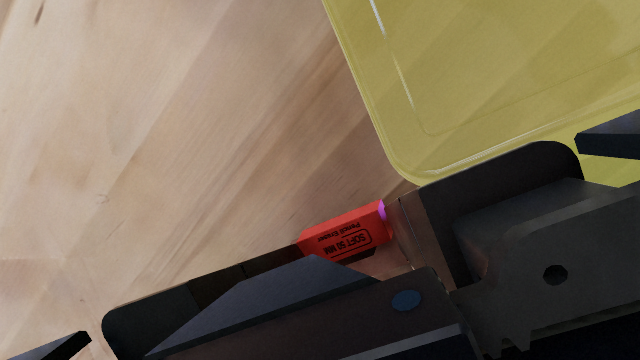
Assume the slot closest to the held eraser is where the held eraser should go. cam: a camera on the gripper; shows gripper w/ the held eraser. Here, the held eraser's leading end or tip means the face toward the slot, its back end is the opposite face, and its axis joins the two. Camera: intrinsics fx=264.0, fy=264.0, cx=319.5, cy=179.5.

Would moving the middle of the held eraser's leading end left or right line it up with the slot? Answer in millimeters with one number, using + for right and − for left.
-11.3
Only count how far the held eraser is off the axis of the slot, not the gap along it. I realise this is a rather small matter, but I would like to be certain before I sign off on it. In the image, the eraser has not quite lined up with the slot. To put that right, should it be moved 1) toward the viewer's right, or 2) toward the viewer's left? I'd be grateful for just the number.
2
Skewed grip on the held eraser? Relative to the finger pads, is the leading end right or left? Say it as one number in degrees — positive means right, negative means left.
0
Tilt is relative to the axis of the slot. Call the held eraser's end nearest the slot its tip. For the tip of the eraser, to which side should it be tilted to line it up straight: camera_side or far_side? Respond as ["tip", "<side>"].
["tip", "camera_side"]
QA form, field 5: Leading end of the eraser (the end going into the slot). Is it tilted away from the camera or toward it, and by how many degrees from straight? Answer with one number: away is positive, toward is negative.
13°
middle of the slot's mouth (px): [335, 262]
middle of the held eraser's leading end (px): [354, 248]
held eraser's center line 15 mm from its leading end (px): [342, 228]
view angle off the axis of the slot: 58°
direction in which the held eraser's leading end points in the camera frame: [0.43, 0.77, 0.47]
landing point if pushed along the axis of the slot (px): [356, 252]
